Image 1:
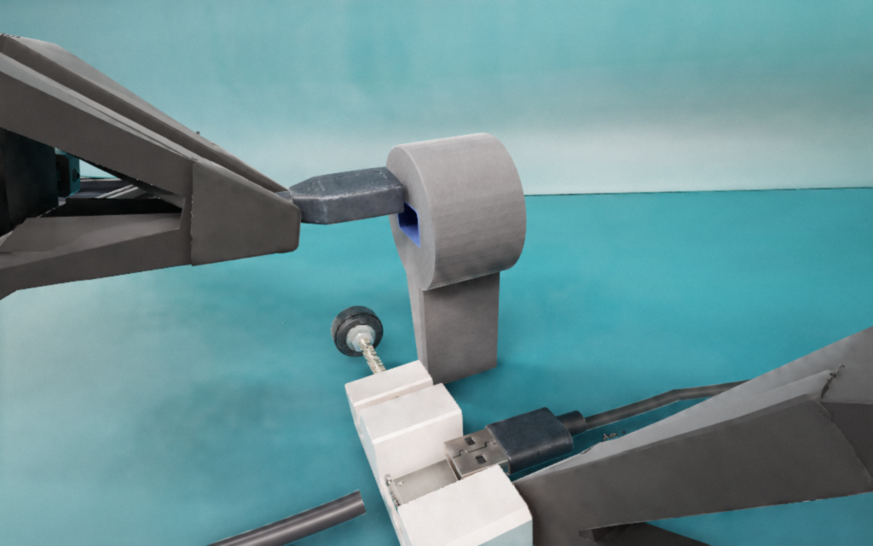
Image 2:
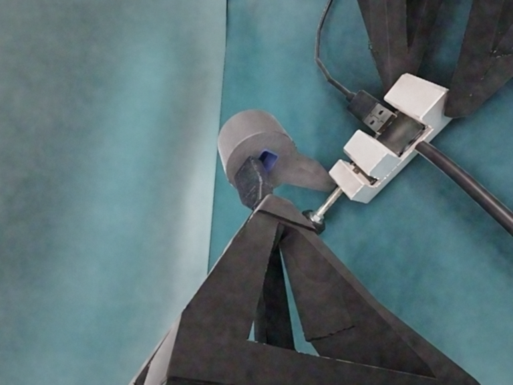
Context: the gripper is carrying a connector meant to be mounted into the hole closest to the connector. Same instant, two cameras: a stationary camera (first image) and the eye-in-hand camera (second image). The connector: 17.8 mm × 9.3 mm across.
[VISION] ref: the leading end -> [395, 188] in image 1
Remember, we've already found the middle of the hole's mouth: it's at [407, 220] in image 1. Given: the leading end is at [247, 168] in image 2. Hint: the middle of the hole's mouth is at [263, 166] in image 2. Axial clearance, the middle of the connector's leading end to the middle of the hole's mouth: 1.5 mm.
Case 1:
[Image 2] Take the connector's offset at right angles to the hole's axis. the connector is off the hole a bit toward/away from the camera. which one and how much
toward, 4.4 mm

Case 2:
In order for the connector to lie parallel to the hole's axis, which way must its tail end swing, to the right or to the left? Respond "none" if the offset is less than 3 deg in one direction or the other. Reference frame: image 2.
none

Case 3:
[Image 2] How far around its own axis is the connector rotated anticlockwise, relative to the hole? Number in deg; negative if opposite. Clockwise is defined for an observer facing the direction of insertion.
-7

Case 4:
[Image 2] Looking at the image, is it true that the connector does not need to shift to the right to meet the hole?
No

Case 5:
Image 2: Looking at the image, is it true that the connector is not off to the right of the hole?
Yes

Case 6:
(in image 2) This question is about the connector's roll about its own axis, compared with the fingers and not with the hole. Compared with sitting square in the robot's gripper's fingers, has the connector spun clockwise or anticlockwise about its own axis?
Clockwise
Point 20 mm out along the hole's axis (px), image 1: [343, 233]
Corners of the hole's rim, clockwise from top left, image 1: [395, 195], [417, 212], [419, 246], [399, 226]
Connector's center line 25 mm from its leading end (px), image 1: [312, 201]
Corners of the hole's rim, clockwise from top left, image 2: [263, 150], [278, 155], [262, 180], [247, 176]
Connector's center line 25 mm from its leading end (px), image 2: [258, 198]
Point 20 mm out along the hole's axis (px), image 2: [274, 188]
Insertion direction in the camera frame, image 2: [-0.27, -0.66, 0.70]
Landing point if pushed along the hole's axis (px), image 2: [246, 167]
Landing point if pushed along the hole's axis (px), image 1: [400, 187]
